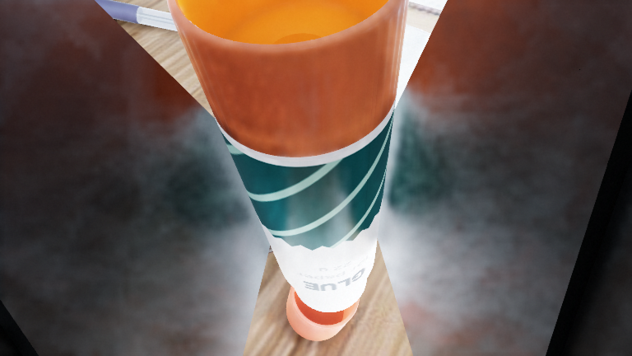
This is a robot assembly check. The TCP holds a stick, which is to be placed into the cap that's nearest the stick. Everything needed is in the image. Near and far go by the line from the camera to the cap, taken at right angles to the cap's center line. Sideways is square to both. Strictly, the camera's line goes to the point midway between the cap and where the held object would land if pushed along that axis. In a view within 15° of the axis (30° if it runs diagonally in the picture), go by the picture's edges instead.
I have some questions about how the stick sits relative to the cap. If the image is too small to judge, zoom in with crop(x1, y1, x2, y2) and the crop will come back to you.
crop(220, 46, 530, 356)
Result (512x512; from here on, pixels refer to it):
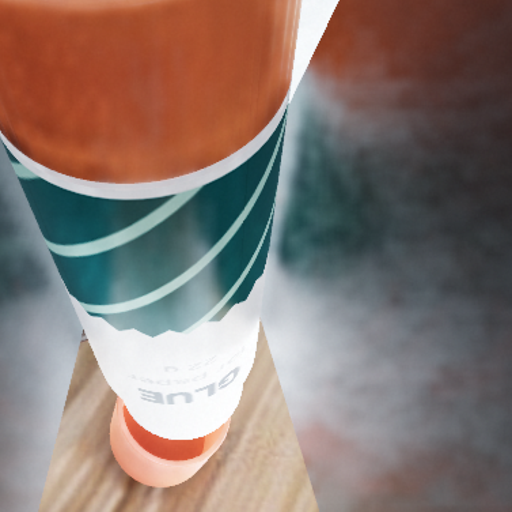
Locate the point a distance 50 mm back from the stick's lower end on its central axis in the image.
(162, 244)
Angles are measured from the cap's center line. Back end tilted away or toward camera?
toward
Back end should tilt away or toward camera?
away
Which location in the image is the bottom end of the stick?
(181, 376)
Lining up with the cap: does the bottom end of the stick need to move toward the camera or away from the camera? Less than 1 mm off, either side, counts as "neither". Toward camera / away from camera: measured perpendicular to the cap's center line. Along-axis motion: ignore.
away
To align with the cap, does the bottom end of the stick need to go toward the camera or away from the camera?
away
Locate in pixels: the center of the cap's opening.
(174, 406)
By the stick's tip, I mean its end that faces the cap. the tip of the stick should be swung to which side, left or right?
left
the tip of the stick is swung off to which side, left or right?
right
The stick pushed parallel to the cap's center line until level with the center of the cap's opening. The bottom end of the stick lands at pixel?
(159, 419)
